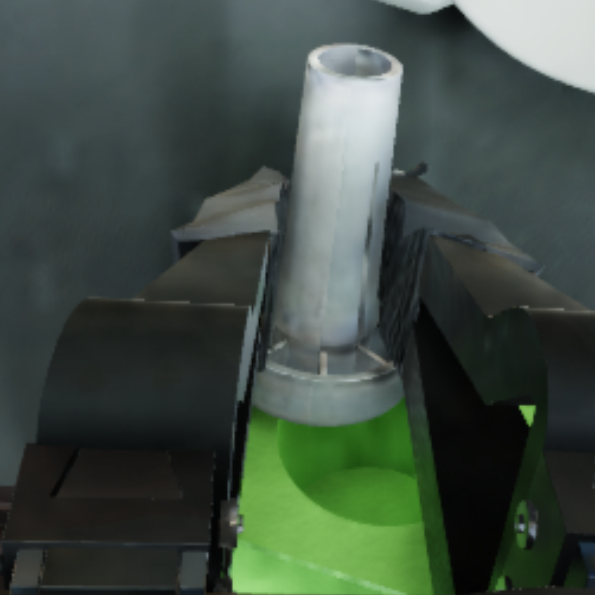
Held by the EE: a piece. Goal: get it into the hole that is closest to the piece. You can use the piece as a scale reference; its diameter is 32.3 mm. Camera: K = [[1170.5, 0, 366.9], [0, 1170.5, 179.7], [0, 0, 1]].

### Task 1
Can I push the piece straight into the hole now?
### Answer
Not yet. Tilt the piece's back end 3 degrees left and 12 degrees towards the camera, pivoting on its leading end. Shift the piece 11.5 mm right and 10.0 mm towards the camera. Then push it straight in.
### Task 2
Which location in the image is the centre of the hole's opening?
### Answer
(383, 433)
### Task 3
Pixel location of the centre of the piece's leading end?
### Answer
(317, 367)
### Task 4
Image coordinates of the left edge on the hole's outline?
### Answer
(277, 425)
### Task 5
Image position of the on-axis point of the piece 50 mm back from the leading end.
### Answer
(350, 97)
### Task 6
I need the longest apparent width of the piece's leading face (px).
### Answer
190 px
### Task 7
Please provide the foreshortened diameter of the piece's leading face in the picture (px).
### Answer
117 px
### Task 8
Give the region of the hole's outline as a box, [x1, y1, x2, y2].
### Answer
[277, 352, 489, 525]
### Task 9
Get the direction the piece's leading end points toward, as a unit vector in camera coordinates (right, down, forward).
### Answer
[-0.12, 0.87, 0.48]
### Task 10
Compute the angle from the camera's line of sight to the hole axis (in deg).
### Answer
38 degrees
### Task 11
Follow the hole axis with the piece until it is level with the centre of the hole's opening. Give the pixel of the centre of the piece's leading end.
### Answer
(317, 380)
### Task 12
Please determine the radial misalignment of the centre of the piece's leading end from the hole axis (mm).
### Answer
15.3 mm
